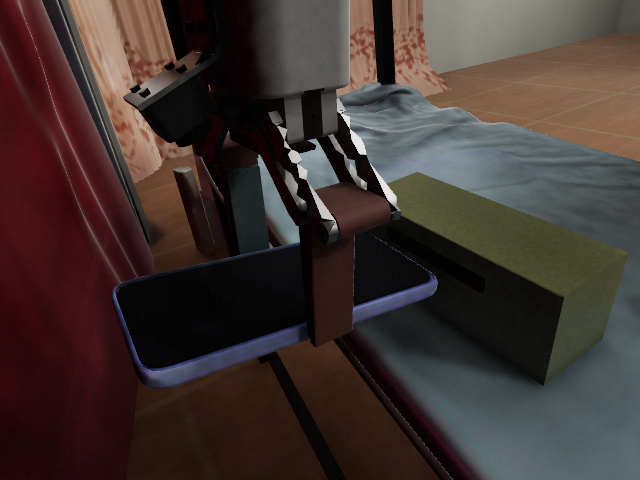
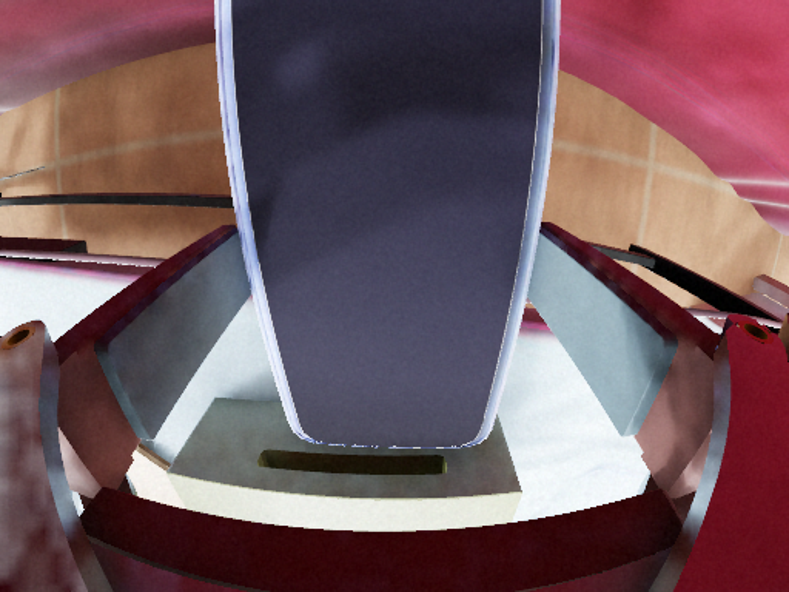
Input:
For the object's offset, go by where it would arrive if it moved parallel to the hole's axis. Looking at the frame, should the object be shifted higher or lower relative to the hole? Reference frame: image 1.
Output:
Lower
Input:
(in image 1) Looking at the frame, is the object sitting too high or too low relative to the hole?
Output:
Too high
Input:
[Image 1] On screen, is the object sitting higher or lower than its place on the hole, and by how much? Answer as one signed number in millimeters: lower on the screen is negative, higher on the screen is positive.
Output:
+8 mm
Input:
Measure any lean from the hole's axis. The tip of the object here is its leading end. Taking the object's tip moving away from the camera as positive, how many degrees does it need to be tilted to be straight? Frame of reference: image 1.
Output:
-6.6°
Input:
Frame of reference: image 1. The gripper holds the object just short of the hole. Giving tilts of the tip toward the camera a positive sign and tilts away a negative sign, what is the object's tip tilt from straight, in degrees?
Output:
-6.6°
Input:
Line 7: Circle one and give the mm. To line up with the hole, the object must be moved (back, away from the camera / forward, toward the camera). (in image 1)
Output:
Forward, toward the camera, 15 mm
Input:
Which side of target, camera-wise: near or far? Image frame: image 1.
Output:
Far.
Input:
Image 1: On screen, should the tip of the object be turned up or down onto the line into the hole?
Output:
up
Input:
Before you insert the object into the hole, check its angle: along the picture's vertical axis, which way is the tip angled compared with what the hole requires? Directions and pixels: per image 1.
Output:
Down
